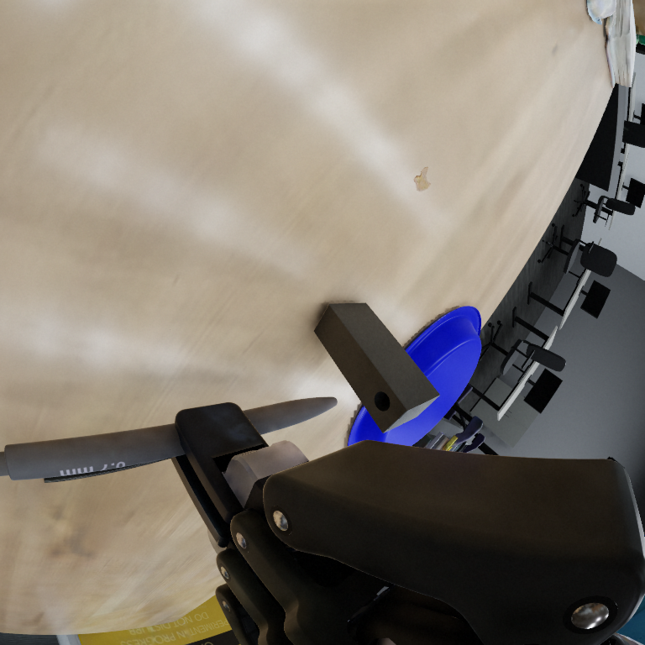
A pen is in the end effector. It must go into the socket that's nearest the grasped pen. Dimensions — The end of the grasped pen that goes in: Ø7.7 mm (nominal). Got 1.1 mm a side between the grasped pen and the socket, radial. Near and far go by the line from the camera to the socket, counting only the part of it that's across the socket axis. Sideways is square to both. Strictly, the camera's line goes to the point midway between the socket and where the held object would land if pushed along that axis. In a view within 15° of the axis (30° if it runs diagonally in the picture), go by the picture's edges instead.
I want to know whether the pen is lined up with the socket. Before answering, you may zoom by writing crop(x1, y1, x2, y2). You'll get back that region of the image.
crop(260, 320, 410, 470)
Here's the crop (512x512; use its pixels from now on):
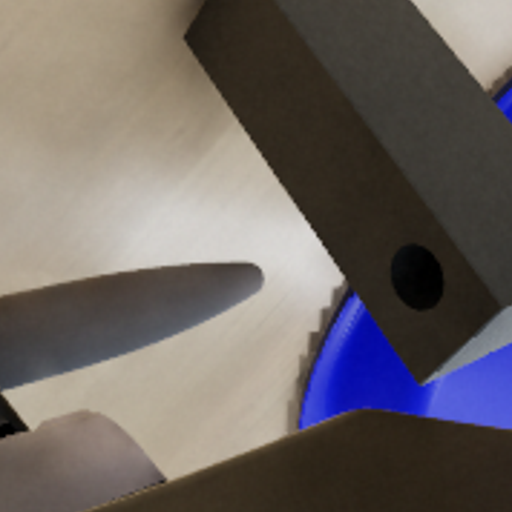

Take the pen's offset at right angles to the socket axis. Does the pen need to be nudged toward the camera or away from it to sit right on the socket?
Toward it

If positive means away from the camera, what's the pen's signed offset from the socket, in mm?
+7 mm

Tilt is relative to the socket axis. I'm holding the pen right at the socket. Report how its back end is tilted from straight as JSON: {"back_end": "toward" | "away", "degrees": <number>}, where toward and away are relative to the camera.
{"back_end": "toward", "degrees": 10}
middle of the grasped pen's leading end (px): [254, 276]
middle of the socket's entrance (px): [416, 277]
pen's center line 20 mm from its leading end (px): [150, 306]
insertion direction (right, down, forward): [0.76, -0.06, 0.64]
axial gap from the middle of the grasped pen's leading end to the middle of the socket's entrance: 22 mm
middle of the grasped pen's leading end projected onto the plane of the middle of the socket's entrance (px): [365, 243]
